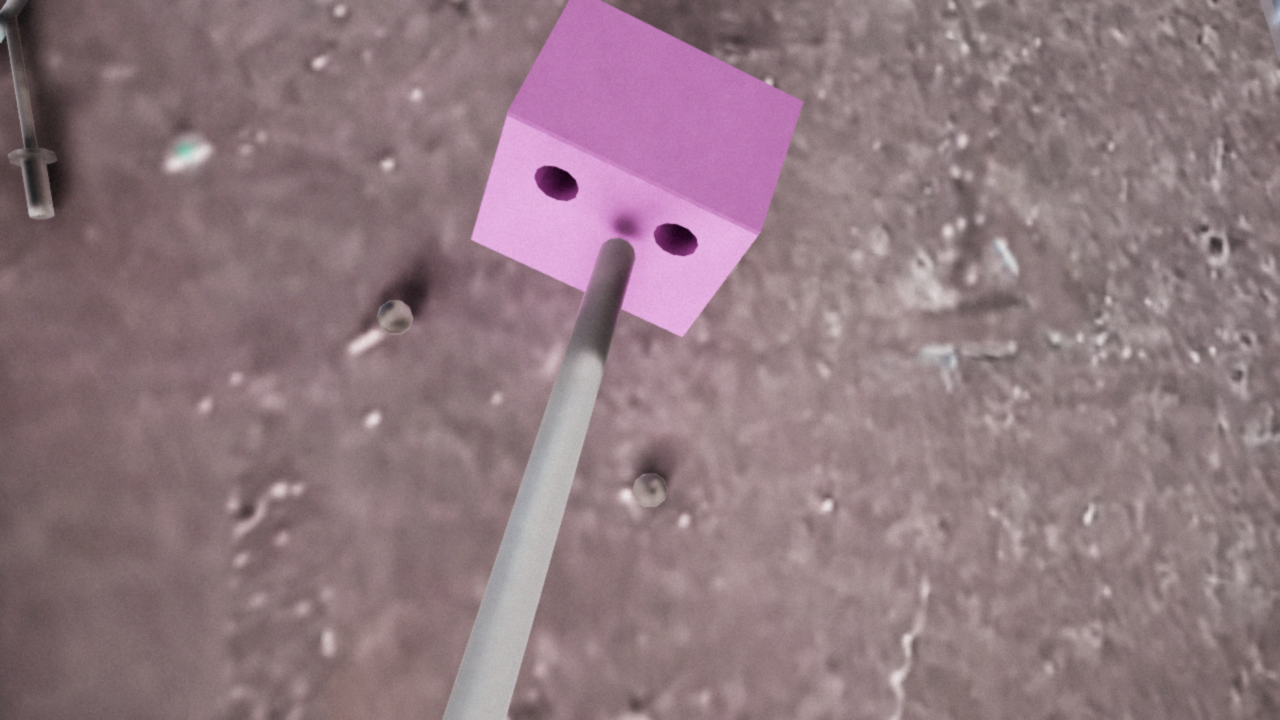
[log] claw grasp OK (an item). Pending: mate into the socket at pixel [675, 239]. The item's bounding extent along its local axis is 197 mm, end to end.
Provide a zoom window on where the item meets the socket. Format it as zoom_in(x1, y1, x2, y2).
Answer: zoom_in(460, 150, 750, 440)
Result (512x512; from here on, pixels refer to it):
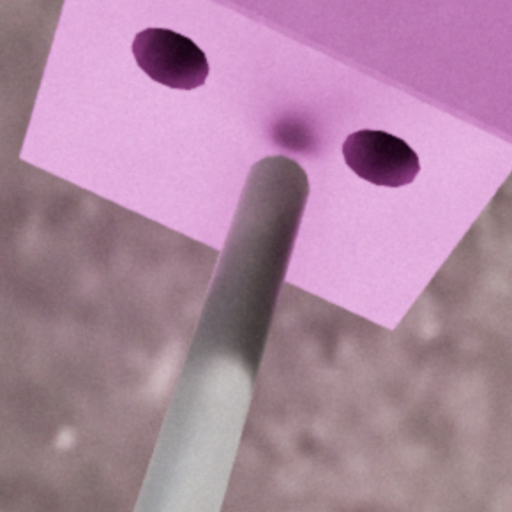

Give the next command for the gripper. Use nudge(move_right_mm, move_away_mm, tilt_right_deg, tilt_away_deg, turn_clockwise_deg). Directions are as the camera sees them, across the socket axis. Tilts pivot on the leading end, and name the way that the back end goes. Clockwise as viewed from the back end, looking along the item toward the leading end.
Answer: nudge(7.0, -2.2, -4, 11, 0)
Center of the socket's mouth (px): [380, 158]
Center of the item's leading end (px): [281, 171]
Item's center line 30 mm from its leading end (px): [195, 453]
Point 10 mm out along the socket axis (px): [343, 254]
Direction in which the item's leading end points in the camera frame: [0.18, -0.72, 0.67]
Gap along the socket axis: 3 mm
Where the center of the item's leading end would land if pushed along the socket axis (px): [294, 141]
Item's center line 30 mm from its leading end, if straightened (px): [149, 483]
